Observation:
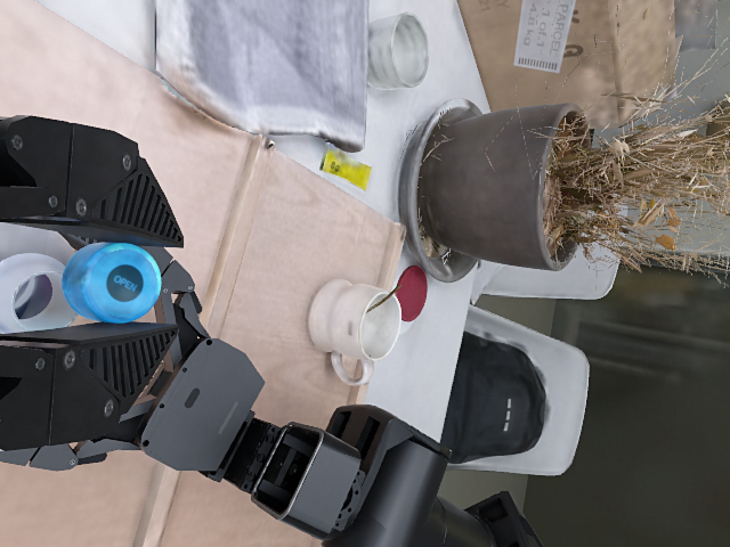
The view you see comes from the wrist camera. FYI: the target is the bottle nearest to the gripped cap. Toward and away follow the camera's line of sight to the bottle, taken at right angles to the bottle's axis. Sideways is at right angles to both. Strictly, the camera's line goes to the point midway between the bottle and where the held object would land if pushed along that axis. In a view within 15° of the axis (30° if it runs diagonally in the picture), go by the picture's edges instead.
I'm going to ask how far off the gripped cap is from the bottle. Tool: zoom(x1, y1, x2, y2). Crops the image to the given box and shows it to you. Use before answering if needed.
zoom(0, 110, 300, 410)
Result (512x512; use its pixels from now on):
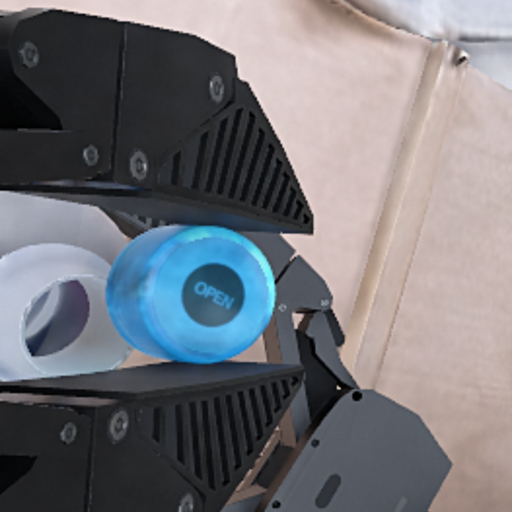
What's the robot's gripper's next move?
Swing the gripped cap's tail end 5.3° toward the bottom of the picture and 3.2° away from the viewer, pivoting on its leading end. Move the gripped cap 1.40 cm toward the bottom of the picture and 1.41 cm toward the viewer. Then push it straight on.
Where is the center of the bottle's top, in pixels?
(81, 327)
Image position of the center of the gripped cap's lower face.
(177, 292)
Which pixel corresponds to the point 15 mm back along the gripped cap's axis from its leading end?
(209, 294)
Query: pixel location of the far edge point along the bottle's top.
(137, 344)
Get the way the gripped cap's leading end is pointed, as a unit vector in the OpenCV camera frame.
[-0.79, -0.02, 0.62]
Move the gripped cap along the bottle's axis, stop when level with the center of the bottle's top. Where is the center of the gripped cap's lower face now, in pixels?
(168, 289)
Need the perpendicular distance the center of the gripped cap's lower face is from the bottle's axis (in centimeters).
1.98 cm
